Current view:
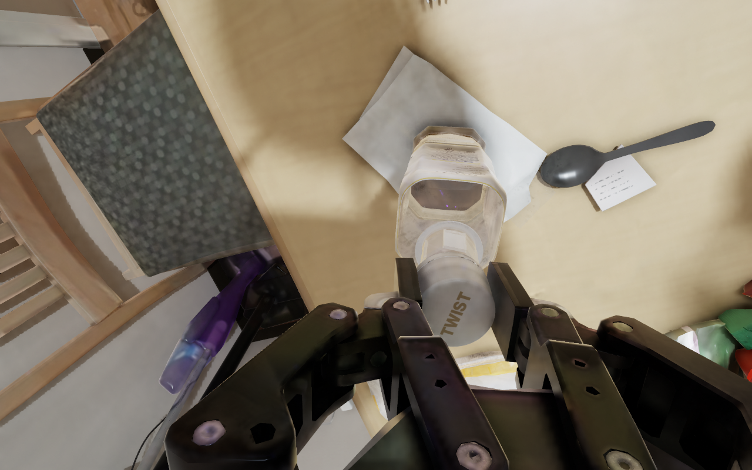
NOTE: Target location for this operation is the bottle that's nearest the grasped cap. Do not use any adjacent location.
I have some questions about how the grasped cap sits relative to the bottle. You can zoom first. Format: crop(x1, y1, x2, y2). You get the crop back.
crop(380, 220, 520, 360)
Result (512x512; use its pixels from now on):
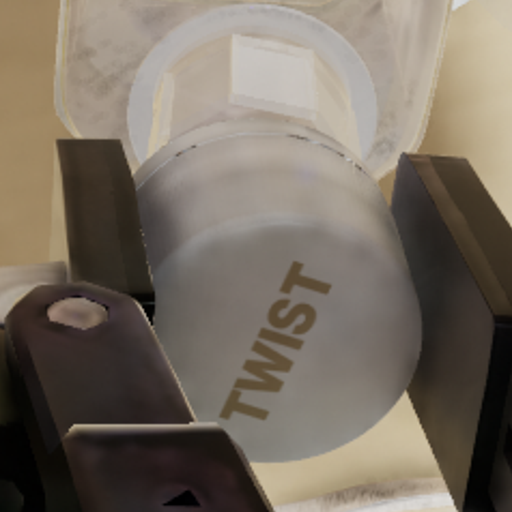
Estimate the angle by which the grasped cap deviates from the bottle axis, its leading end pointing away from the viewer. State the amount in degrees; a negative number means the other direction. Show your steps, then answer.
Leading end at (247, 245)
20 mm back along its center line: (275, 340)
If it were straight, that would be at (248, 347)
The difference has a component of 6.2 px toward the viewer
At about 8.26 px/mm, that's 6.2 / 8.26 = 0.8 mm
Its tail end leans asin(0.8 / 20) = 2° that way, so its leading end points away from the viewer
Final answer: 2
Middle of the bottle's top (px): (250, 192)
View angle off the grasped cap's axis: 30 degrees
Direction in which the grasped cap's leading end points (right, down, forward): [0.02, -0.36, 0.93]
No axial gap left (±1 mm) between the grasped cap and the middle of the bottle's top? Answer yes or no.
No
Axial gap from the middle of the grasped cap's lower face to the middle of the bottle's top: 12.2 mm
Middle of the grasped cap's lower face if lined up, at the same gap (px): (250, 244)
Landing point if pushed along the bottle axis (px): (247, 193)
